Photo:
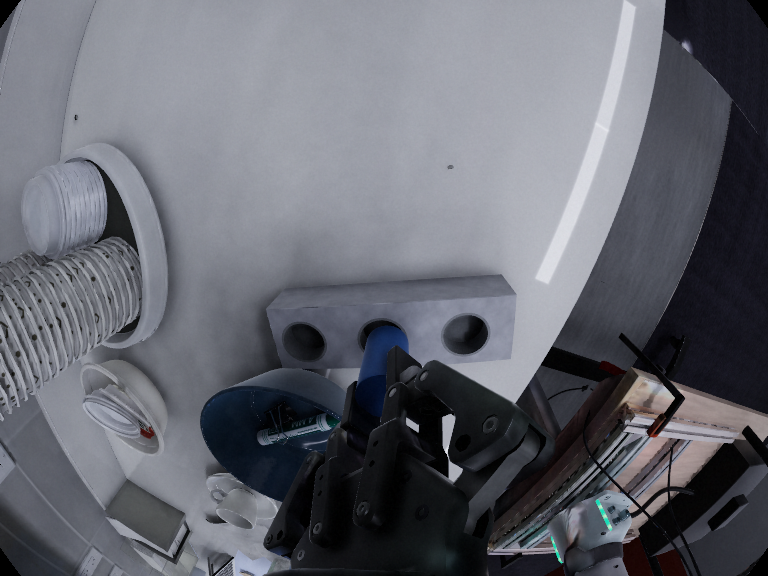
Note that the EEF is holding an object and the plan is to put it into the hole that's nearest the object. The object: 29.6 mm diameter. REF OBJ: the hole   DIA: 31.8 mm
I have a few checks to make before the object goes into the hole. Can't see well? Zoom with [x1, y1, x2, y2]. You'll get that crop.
[310, 290, 440, 420]
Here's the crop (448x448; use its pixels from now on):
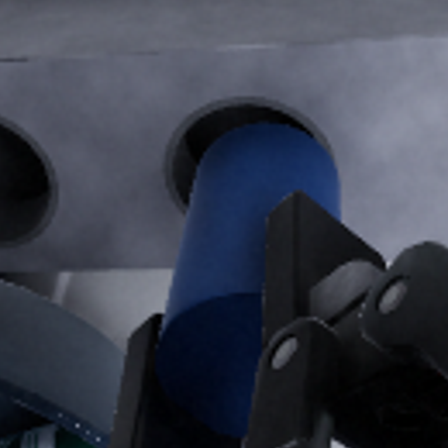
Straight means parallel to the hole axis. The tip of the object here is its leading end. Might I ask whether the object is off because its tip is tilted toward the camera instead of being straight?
No
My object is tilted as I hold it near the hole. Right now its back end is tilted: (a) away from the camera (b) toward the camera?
b
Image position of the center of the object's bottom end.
(267, 186)
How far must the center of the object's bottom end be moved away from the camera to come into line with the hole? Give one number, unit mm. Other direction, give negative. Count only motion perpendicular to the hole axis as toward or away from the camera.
-2
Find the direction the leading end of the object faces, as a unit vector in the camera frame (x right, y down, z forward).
[0.06, -0.32, 0.95]
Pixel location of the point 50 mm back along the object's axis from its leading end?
(252, 331)
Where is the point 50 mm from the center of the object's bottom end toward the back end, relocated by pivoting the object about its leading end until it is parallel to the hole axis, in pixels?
(245, 344)
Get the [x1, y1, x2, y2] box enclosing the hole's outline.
[172, 104, 327, 237]
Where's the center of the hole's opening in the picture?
(249, 173)
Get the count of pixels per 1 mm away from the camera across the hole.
4.2
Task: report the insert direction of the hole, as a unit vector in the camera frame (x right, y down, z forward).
[0.08, -0.37, 0.93]
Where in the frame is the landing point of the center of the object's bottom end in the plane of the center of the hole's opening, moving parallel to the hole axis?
(267, 183)
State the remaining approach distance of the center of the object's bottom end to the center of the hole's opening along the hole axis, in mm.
1 mm
